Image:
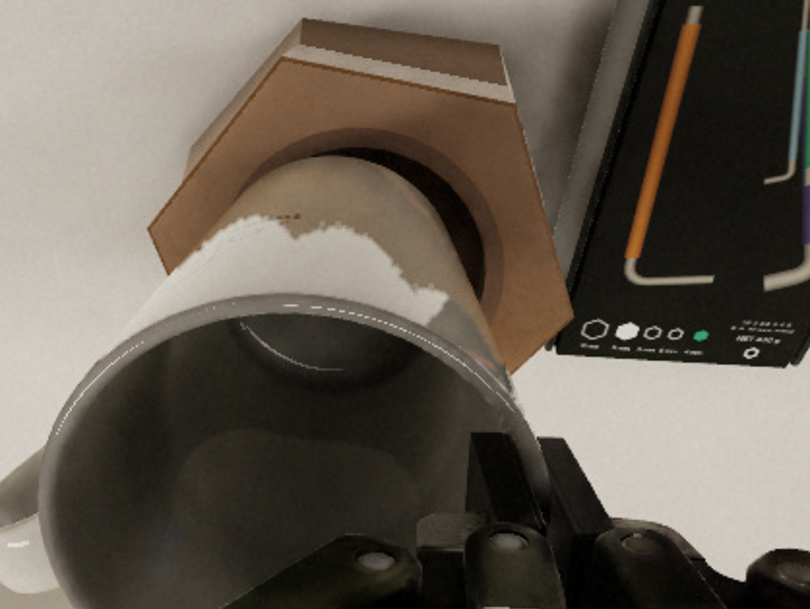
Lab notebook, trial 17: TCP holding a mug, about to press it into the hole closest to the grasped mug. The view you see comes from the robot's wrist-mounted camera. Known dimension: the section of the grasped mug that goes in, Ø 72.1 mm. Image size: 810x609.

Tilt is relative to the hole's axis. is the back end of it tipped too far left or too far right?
right
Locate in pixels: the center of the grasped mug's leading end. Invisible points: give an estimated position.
(333, 276)
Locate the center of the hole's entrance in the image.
(359, 273)
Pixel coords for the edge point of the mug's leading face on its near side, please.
(368, 160)
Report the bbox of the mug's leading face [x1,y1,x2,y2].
[213, 156, 455, 385]
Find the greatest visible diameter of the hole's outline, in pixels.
250 px
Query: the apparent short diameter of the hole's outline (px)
236 px
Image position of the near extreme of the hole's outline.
(397, 153)
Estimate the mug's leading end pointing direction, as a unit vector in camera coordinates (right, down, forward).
[0.05, -0.42, 0.91]
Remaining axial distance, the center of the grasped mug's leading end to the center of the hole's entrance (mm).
5 mm
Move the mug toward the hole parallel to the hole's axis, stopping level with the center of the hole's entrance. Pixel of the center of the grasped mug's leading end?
(335, 271)
